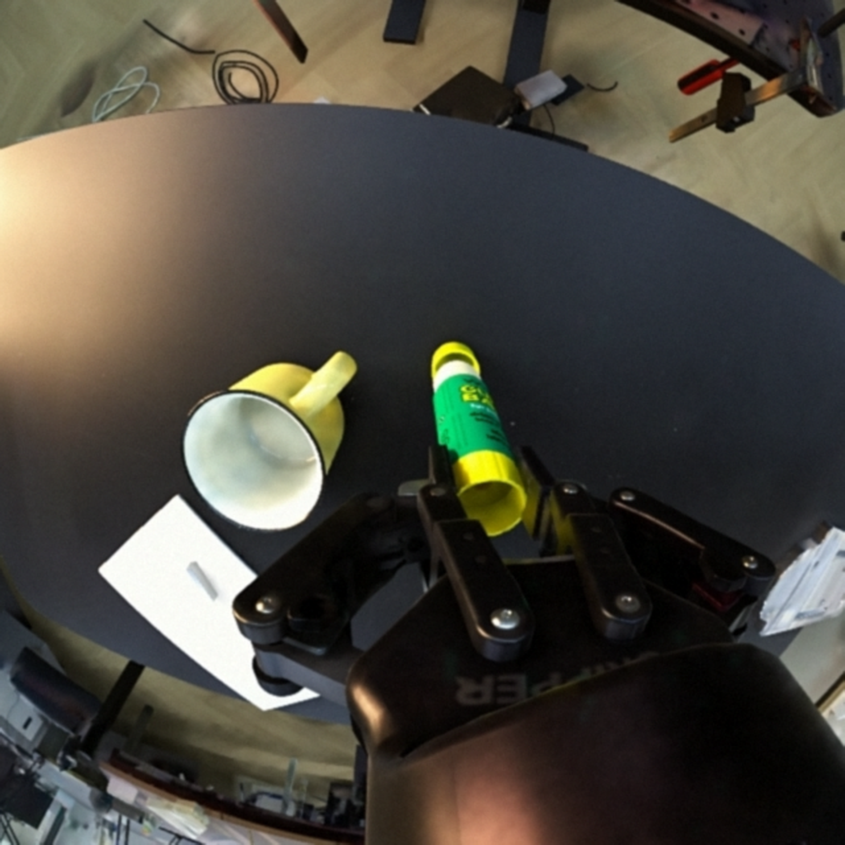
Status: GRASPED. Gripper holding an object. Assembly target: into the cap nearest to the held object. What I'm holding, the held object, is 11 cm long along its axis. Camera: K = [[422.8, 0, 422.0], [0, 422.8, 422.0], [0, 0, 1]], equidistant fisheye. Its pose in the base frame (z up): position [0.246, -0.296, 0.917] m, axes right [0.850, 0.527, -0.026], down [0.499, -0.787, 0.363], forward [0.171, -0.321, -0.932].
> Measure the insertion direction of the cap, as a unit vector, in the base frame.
[0.00, 0.00, -1.00]
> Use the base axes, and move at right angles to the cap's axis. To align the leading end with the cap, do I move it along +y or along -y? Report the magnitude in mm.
-y, 1.7 mm
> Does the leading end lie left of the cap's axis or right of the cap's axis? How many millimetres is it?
Left, 1.1 mm
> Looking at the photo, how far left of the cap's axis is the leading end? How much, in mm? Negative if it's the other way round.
1.1
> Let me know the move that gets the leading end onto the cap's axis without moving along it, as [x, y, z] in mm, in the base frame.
[2.3, -1.7, 0.0]
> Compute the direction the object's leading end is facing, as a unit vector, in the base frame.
[-0.14, 0.11, -0.98]
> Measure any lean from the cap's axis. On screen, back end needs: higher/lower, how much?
Higher, 9.6°
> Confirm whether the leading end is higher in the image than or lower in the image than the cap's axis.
Higher
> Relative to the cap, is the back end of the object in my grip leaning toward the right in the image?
Yes
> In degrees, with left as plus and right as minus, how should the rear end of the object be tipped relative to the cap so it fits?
+3.7°
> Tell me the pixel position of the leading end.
(456,380)
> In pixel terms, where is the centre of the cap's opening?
(455,373)
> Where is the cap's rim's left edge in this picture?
(434,372)
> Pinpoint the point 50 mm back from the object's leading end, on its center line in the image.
(467,424)
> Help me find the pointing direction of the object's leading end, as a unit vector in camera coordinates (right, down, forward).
[-0.04, -0.51, 0.86]
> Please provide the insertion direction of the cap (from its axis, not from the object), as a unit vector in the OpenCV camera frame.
[0.03, -0.36, 0.93]
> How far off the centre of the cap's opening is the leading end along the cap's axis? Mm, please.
Hard to tell from nearly end-on: roughly 18 to 46 mm. A side view would settle it.
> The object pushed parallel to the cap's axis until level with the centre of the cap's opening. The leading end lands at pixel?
(454,369)
